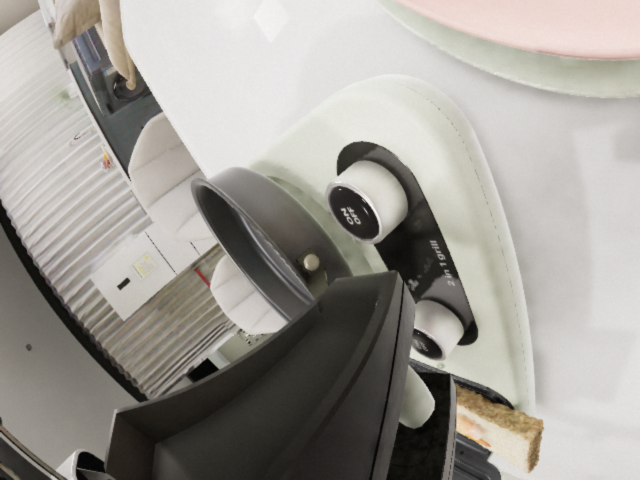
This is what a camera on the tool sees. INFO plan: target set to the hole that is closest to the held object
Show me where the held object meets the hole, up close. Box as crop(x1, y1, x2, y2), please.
crop(170, 80, 550, 460)
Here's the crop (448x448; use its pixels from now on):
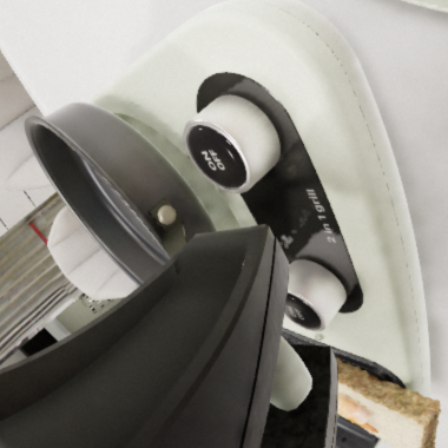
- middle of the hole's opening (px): (164, 207)
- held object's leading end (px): (143, 197)
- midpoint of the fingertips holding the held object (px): (279, 310)
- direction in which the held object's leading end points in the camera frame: [0.69, -0.61, 0.38]
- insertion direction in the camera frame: [0.69, -0.60, 0.39]
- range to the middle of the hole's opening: 24.5 cm
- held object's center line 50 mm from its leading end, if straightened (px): (83, 248)
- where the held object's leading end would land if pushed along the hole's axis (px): (160, 183)
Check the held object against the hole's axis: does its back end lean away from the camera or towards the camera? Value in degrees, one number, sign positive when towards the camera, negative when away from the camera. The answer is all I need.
-1
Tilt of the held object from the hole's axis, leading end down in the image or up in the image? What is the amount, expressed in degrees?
up, 1°
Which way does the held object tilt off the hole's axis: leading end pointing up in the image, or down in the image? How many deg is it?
up, 1°
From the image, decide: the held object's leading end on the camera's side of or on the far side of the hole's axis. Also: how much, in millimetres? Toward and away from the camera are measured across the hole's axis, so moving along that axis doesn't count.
Hard to tell from this view: probably between 32.0 mm to the camera's side and 21.0 mm to the camera's side. A closer look or another angle would help.
